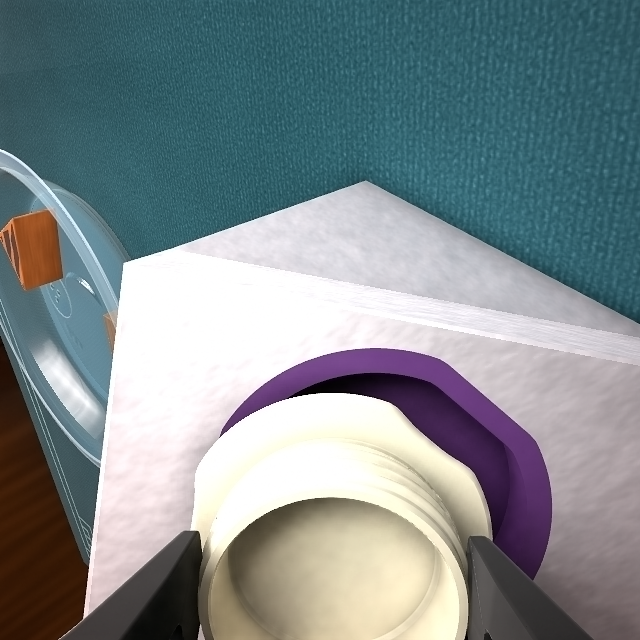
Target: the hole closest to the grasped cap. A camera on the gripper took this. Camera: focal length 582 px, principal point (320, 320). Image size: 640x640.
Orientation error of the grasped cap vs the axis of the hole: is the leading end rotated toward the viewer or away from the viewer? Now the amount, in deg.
0°
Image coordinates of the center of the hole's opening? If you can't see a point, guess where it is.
(373, 517)
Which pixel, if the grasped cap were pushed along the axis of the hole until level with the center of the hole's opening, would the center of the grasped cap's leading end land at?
(334, 518)
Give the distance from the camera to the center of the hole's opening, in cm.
13.5 cm
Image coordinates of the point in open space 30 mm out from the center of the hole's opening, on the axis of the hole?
(383, 614)
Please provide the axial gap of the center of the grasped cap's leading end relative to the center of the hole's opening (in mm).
7.3
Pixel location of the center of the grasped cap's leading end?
(334, 537)
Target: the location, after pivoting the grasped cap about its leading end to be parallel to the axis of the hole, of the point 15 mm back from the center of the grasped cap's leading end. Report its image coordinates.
(333, 584)
